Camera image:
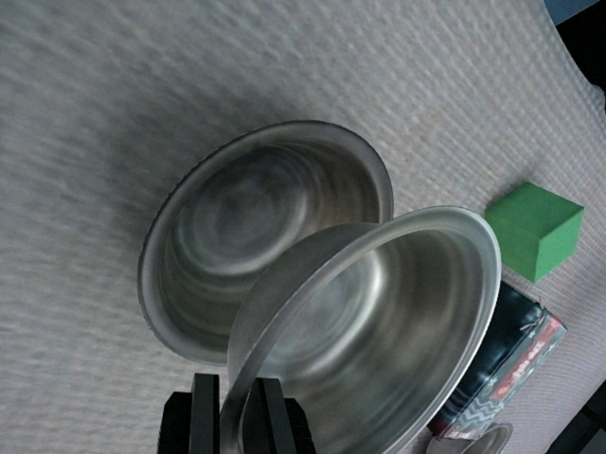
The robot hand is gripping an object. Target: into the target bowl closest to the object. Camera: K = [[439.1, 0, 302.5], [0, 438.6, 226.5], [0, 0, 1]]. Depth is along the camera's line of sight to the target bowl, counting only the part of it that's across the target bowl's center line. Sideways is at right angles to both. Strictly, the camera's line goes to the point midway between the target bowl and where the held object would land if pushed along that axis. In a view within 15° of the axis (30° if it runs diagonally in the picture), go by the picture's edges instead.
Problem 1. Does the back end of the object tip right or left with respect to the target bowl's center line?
Right
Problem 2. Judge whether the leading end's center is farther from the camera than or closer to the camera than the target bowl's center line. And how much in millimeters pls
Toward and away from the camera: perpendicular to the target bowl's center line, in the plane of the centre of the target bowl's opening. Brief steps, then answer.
Leading end at (311, 306), target bowl at (283, 257)
Gap along the axis ≈ 28.7 mm
Pushed straight in, it lands at (280, 270)
Its miss has a component of 8.5 px farther from the camera
Scale that way ≈ 1.47 px/mm
Offset = 8.5 / 1.47 = 5.8 mm
Final answer: Farther, 5.8 mm
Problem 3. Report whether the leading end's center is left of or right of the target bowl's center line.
Left
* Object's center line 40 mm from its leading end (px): (373, 365)
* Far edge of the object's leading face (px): (341, 339)
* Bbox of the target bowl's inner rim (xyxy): [157, 137, 381, 355]
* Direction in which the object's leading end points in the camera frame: [-0.56, -0.42, 0.71]
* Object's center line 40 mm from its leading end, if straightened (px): (366, 371)
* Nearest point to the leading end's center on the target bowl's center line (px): (314, 292)
